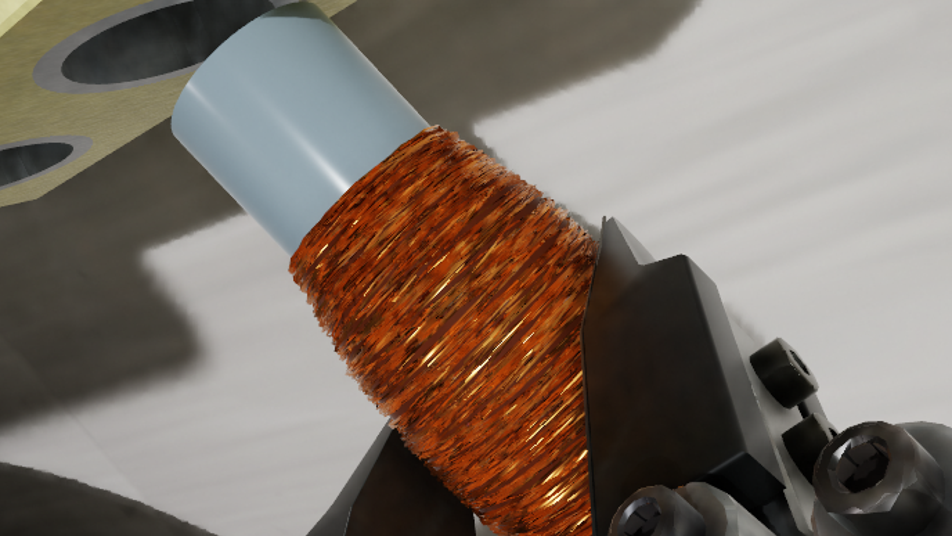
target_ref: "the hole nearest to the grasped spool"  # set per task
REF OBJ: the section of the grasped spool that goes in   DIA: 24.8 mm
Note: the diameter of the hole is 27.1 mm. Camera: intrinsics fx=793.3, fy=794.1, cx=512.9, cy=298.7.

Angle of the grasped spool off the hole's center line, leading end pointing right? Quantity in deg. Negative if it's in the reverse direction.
-19
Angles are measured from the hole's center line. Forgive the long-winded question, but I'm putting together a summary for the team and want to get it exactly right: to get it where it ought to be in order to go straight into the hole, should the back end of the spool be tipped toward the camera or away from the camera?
Away
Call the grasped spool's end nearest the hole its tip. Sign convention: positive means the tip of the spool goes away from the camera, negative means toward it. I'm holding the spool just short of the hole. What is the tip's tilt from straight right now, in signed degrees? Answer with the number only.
11
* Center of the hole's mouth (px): [173, 42]
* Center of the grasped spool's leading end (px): [250, 75]
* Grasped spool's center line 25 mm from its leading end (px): [384, 217]
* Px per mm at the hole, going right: 8.1
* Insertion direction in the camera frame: [-0.37, -0.92, -0.15]
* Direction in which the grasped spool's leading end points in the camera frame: [-0.68, -0.73, -0.04]
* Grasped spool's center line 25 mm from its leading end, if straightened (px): [328, 254]
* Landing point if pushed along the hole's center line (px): [227, 21]
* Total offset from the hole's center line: 7 mm
